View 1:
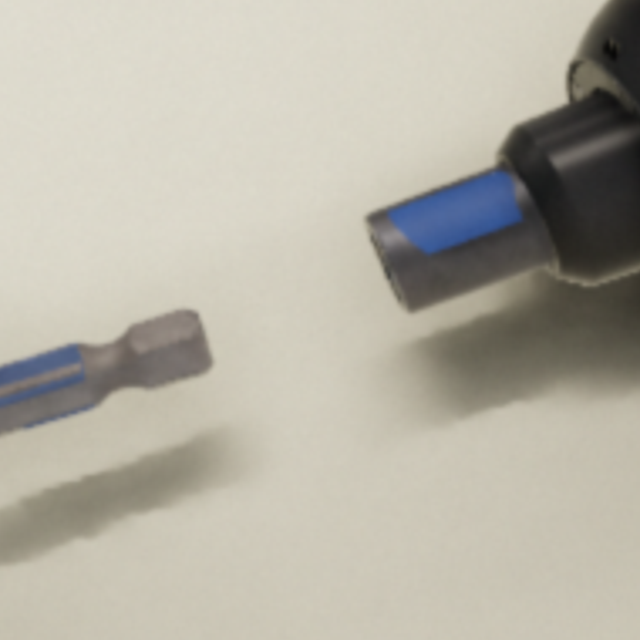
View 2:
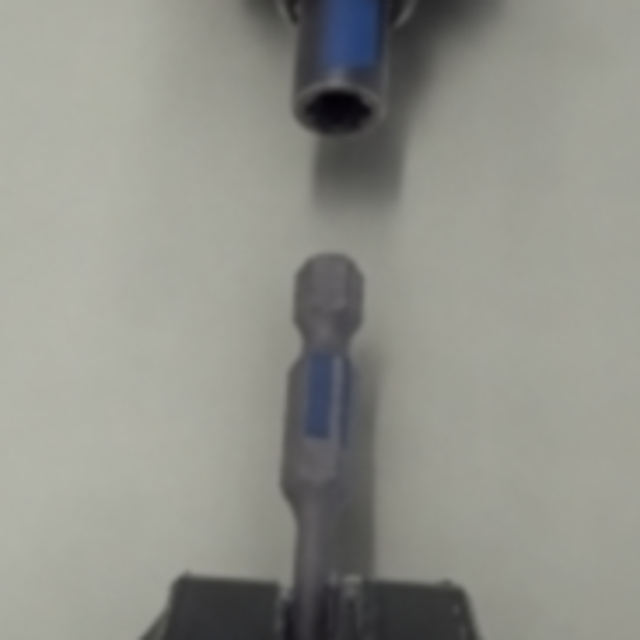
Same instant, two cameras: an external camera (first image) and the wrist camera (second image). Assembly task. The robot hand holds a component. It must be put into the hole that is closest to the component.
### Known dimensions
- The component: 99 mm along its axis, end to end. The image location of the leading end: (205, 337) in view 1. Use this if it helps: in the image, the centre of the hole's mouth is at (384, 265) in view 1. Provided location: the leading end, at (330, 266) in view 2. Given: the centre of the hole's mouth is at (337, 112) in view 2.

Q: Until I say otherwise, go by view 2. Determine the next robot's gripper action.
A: Tilt the component's back end 4.6° to the far side, pivoting on its leading end. Shift the component 0.001 m to the near side. Then guide it straight in.
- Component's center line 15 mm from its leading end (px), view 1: (65, 381)
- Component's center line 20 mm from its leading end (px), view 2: (320, 439)
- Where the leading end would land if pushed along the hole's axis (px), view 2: (340, 115)
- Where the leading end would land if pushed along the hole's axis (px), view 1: (387, 271)
